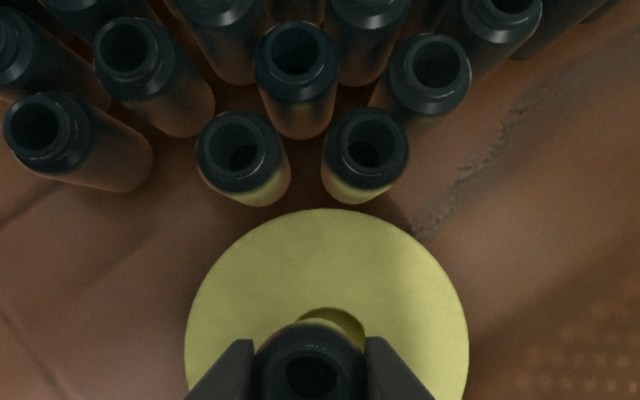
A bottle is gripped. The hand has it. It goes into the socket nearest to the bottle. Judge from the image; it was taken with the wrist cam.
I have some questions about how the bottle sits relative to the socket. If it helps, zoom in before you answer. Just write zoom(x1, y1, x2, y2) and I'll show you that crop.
zoom(210, 190, 420, 400)
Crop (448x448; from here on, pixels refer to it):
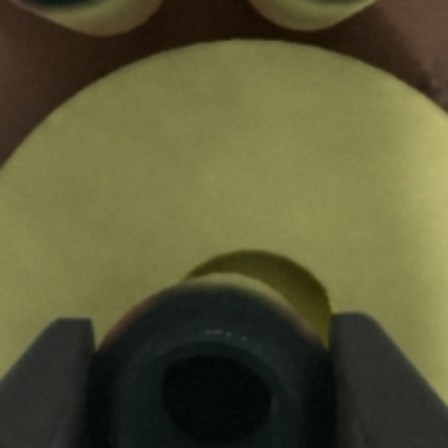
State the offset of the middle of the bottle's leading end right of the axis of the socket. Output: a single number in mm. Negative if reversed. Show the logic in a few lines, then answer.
Leading end at [223, 363], socket at [249, 344]
Gap along the axis ≈ 11.4 mm
Pushed straight in, it lands at [223, 345]
Its miss has a component of 26.3 px left
Scale that way ≈ 8.86 px/mm
Offset = 26.3 / 8.86 = 3.0 mm
=> -3.0
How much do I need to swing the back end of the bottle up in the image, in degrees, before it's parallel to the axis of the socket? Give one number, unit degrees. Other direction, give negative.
-6
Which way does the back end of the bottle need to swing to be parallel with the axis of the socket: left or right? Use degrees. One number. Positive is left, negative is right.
-1
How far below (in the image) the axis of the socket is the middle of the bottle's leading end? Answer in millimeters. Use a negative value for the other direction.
0.1
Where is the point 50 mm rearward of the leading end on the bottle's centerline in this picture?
[212, 410]
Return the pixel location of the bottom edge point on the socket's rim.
[249, 439]
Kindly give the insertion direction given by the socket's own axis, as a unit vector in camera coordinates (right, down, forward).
[-0.01, 0.05, 1.00]
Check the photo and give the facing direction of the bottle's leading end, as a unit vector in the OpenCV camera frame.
[0.01, 0.16, 0.99]
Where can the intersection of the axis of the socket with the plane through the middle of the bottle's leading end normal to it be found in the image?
[251, 362]
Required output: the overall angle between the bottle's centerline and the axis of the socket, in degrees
6 degrees
